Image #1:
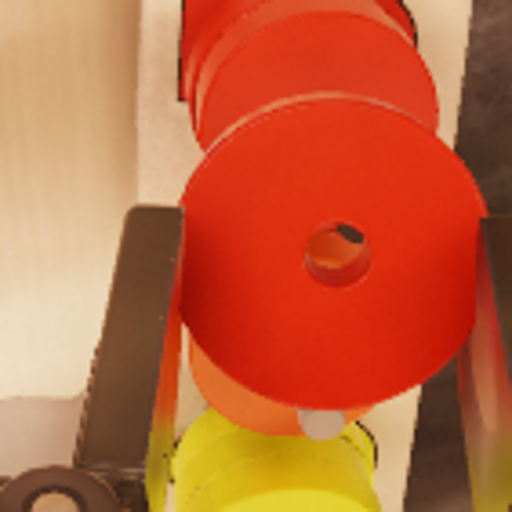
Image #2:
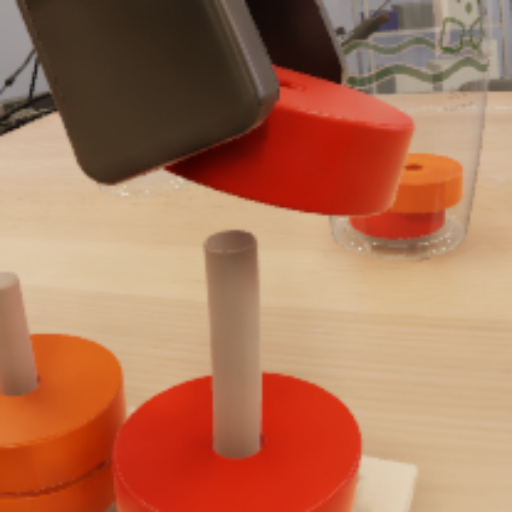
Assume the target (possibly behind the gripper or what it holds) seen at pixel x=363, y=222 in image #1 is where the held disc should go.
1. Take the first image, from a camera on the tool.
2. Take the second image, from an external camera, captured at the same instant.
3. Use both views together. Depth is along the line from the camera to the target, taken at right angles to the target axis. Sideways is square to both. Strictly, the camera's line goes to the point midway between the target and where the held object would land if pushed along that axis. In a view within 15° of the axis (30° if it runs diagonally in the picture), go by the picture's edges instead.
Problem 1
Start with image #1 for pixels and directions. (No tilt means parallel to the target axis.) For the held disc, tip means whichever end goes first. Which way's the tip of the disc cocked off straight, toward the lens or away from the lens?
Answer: Away
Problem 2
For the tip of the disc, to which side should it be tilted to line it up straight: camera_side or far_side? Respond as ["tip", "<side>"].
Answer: ["tip", "camera_side"]
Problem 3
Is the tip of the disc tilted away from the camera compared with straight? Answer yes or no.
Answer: yes
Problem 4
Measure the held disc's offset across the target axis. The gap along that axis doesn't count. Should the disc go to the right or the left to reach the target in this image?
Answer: The right
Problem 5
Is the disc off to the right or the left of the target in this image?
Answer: The left
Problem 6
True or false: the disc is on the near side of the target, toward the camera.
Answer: True
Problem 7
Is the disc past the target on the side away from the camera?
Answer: No
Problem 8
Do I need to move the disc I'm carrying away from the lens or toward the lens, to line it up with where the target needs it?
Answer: I need to move it away from the lens.
